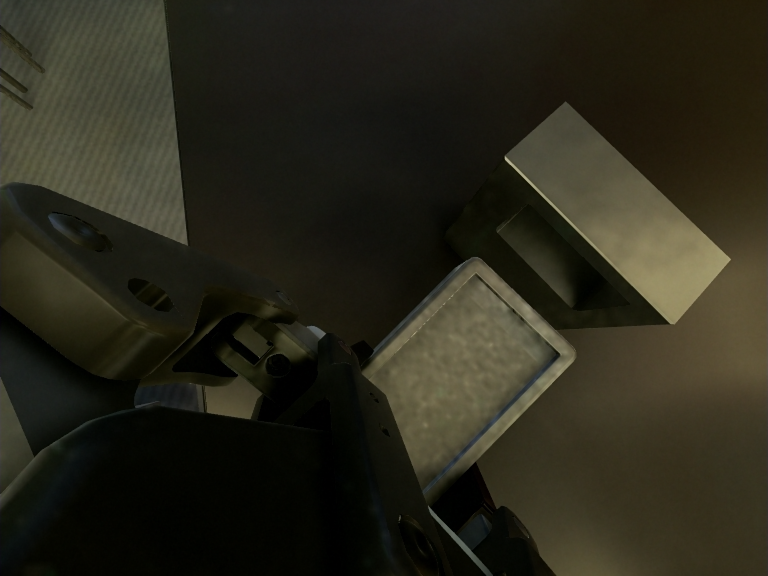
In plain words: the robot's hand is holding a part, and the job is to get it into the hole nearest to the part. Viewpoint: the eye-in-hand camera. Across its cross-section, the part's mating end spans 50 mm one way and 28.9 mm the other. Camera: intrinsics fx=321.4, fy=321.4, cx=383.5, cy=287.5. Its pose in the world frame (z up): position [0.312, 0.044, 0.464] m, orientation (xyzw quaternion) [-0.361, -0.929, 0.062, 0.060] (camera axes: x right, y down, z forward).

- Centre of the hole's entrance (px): [553, 262]
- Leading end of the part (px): [513, 302]
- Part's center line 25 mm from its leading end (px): [468, 348]
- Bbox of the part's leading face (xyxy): [460, 252, 581, 352]
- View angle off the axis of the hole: 58°
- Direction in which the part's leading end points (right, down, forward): [0.71, -0.71, 0.02]
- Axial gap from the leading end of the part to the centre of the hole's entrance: 26 mm
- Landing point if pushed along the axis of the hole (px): [556, 259]

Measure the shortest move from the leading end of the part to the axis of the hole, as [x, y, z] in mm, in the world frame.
[0.0, 0.8, -2.8]

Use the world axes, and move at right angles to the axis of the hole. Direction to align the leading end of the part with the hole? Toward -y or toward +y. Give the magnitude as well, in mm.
1 mm +y

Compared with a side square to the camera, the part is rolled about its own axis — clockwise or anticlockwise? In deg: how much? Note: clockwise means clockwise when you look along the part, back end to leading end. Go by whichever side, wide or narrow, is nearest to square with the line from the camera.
13° clockwise

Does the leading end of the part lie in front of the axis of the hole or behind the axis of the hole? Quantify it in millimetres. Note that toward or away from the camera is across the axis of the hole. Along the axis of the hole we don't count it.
3 mm in front

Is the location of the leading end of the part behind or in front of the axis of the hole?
In front

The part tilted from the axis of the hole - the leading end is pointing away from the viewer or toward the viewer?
Toward

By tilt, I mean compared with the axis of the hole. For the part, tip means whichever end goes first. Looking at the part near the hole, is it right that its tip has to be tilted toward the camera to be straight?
No

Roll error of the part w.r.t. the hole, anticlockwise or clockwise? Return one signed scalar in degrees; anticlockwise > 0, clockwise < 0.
0

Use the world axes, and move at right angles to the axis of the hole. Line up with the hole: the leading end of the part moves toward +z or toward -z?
-z
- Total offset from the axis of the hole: 3 mm
